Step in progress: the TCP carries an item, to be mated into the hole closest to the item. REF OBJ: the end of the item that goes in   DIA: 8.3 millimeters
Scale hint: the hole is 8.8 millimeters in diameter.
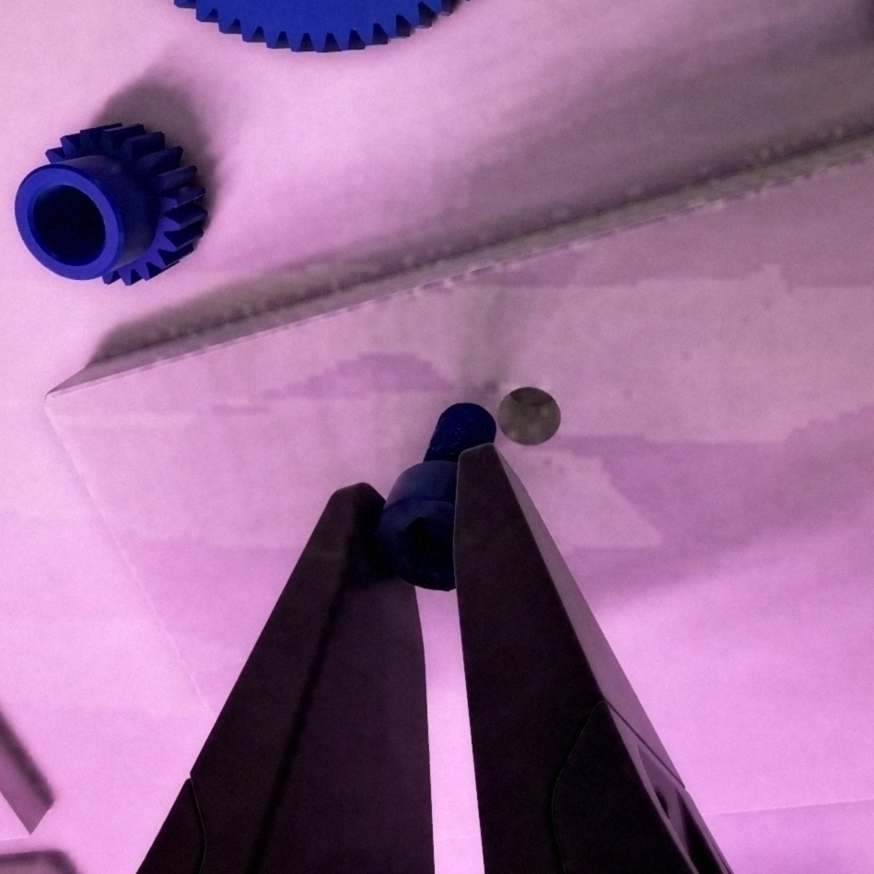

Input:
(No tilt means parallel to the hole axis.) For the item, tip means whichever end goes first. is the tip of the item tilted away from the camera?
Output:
no

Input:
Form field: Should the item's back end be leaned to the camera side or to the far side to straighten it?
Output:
The back end should be leaned 2.4° to the camera side.

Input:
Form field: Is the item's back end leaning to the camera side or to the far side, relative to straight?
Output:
The back end leans 2.4° to the far side.

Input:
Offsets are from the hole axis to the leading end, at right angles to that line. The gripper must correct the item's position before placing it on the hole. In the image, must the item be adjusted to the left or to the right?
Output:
To the right
